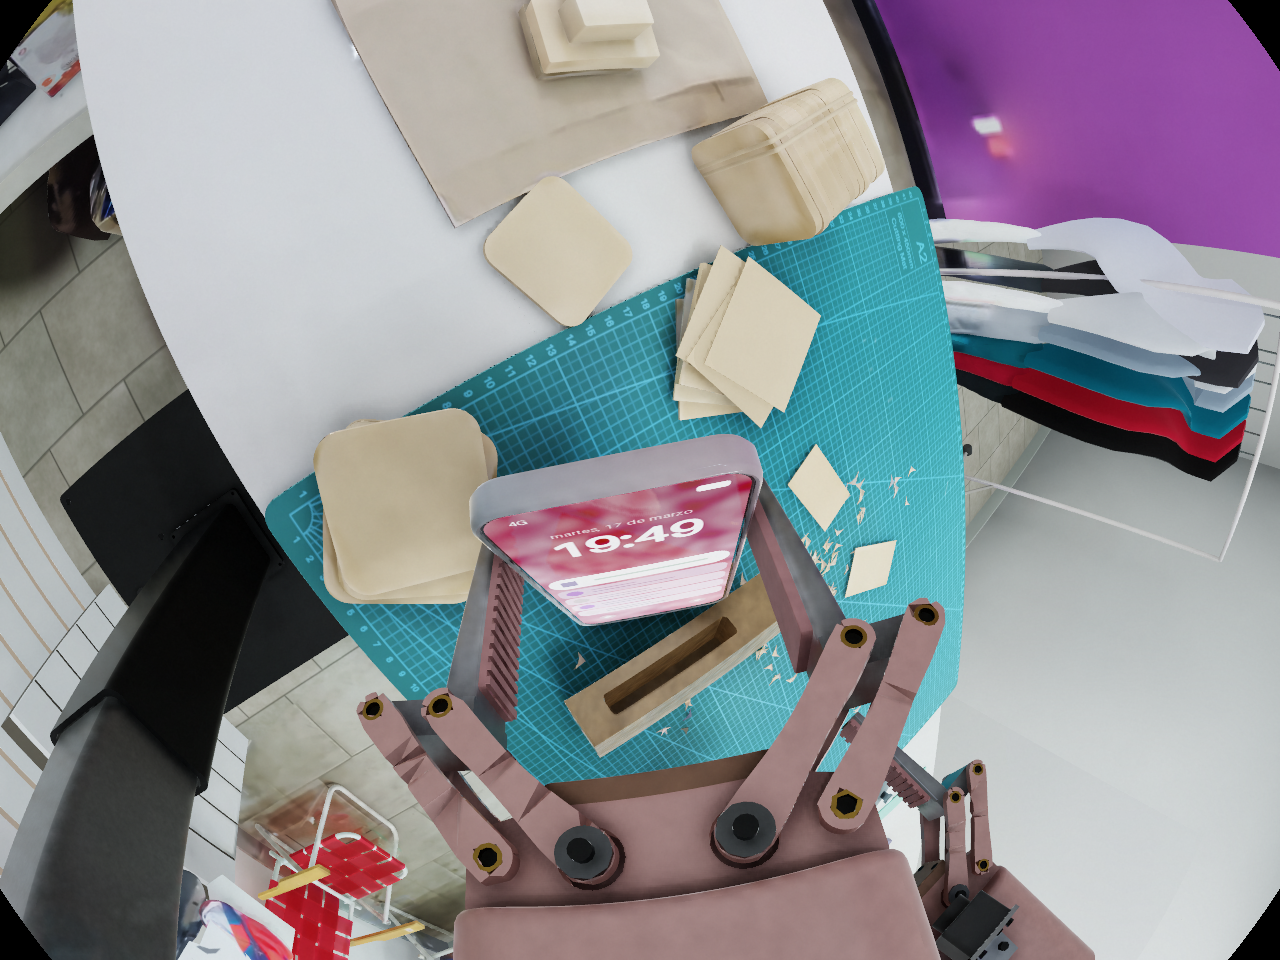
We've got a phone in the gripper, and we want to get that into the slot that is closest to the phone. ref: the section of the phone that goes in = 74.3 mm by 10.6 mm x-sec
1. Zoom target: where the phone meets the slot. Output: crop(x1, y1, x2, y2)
crop(400, 230, 990, 820)
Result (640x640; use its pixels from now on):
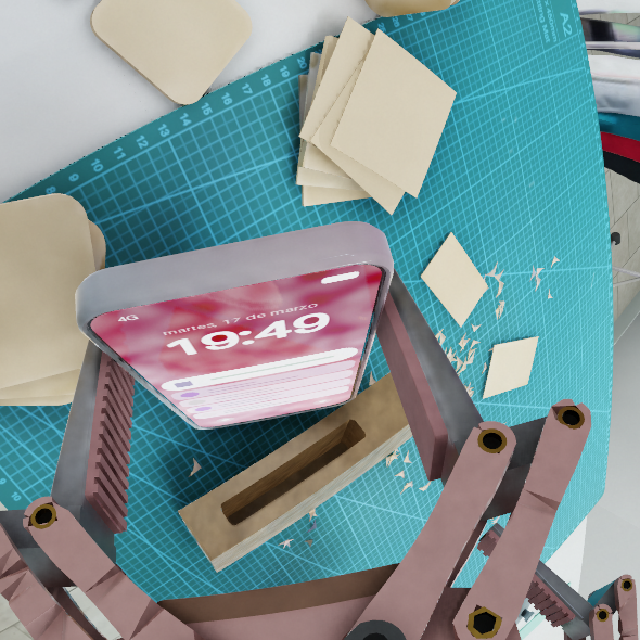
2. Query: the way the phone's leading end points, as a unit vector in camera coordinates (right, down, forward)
[0.09, 0.43, 0.90]
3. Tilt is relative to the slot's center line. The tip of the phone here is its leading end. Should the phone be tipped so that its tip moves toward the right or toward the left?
Its tip should move toward the left.
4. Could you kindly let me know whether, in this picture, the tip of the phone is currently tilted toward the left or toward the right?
The tip is tilted toward the right.
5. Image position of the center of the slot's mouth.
[295, 471]
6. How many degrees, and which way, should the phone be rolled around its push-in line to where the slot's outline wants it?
25° counterclockwise.
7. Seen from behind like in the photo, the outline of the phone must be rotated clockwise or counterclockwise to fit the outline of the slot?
counterclockwise
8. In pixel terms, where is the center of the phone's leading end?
[273, 407]
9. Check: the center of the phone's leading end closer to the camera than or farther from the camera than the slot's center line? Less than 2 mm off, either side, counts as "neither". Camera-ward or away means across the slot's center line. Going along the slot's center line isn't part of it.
farther
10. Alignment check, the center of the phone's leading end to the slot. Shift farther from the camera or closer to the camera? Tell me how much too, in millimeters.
26.3 mm closer
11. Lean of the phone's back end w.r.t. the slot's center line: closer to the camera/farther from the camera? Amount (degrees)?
12 degrees closer
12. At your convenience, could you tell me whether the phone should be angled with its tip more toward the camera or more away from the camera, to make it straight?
Toward
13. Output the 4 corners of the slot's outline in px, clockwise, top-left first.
[218, 505], [352, 417], [367, 435], [232, 527]
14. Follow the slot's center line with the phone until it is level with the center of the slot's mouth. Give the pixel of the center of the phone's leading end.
[273, 413]
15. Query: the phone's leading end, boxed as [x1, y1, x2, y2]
[205, 383, 342, 430]
